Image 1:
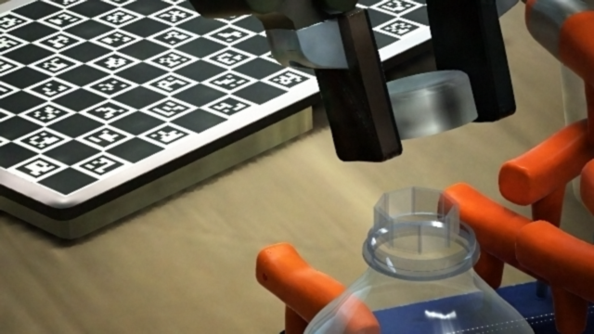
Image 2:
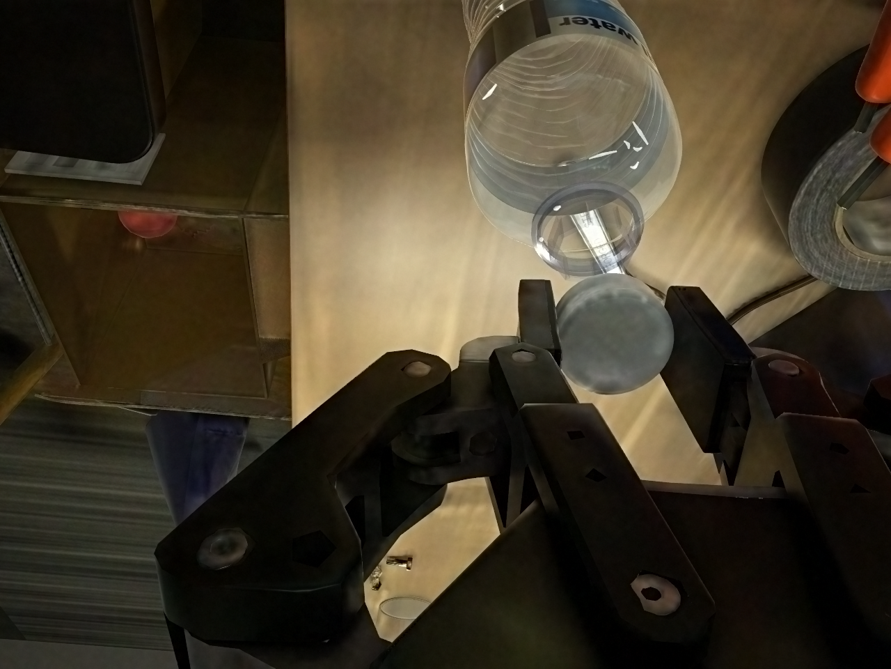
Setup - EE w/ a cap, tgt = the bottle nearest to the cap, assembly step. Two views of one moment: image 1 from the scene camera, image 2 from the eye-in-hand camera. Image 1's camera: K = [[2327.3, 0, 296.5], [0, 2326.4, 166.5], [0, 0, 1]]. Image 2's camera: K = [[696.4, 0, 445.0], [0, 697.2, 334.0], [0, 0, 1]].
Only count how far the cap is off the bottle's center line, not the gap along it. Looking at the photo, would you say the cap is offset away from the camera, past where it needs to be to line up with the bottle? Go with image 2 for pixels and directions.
Yes

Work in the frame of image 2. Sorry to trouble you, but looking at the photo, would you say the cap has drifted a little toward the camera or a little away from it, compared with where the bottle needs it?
away

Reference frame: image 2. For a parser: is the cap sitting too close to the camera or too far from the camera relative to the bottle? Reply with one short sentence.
It is too far from the camera.

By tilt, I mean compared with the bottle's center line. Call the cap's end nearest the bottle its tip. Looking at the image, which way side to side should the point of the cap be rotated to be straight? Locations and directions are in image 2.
Right

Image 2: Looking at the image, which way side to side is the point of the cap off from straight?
Left

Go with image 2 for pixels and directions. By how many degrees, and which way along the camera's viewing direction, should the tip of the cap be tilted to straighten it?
19° toward the camera

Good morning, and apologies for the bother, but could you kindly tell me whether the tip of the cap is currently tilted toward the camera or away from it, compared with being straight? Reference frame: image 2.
Away

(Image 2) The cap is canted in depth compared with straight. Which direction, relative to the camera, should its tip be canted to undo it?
Toward the camera
